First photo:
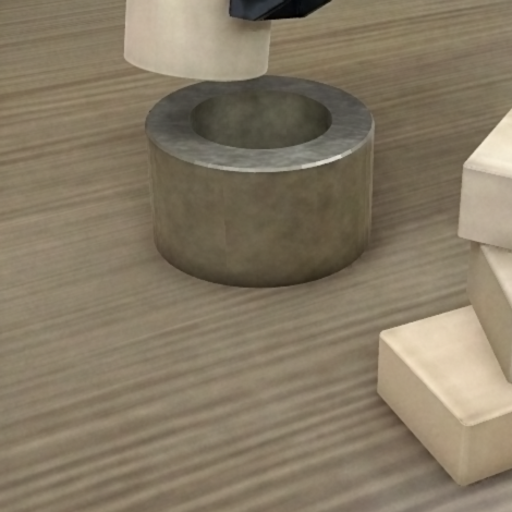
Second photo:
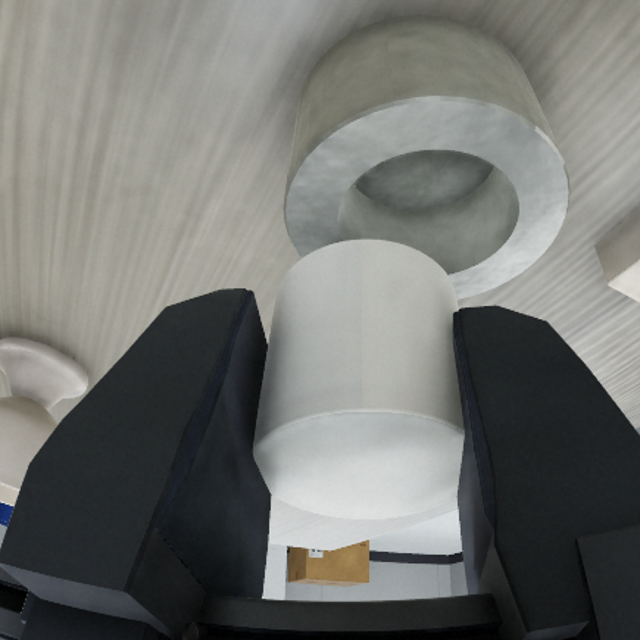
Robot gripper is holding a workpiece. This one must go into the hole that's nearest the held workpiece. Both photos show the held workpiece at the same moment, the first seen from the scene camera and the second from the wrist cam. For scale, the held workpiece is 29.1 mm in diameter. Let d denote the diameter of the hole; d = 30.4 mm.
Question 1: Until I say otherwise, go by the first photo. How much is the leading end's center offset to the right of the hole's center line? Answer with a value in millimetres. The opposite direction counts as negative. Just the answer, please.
-13
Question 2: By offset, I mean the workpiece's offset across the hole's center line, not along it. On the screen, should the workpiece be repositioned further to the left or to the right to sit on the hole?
It should be repositioned further to the right.
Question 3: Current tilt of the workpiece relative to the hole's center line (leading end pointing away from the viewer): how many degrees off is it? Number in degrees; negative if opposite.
-9
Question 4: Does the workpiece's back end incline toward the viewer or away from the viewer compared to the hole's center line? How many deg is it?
away, 9°
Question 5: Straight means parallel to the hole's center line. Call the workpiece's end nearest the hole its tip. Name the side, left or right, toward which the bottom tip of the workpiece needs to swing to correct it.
right
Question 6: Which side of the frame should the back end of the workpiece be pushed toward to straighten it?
Left
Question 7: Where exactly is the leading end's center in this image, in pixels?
[196, 63]
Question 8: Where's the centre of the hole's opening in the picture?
[260, 118]
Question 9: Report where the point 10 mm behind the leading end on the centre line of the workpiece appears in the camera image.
[199, 14]
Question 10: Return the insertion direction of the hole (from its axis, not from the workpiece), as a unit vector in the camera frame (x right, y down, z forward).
[-0.05, 0.85, 0.52]
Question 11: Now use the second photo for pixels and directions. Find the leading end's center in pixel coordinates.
[366, 309]
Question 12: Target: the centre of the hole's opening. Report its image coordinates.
[429, 221]
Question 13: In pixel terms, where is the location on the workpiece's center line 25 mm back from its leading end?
[367, 444]
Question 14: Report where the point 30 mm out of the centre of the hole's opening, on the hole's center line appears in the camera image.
[447, 385]
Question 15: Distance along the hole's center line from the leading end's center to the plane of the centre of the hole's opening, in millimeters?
12 mm
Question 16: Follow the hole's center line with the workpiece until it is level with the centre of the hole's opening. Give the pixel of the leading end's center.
[365, 251]
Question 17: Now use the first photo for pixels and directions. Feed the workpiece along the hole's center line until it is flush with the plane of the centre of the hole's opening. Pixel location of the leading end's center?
[199, 118]
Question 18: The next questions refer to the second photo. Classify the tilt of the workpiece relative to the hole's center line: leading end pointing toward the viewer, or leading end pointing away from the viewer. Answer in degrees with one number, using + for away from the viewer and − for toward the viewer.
11
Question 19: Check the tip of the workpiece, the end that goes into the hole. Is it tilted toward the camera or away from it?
Away from it
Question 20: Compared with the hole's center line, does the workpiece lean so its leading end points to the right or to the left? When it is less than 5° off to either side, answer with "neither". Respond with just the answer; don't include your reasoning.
neither
